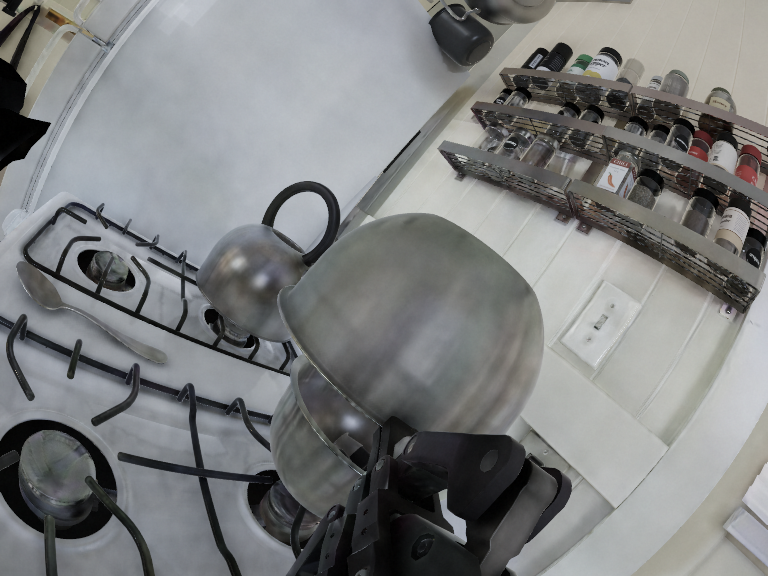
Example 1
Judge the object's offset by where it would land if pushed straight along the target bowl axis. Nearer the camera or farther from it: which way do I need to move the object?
Farther from it.
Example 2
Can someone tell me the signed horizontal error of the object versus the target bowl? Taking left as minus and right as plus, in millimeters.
-19.8 mm
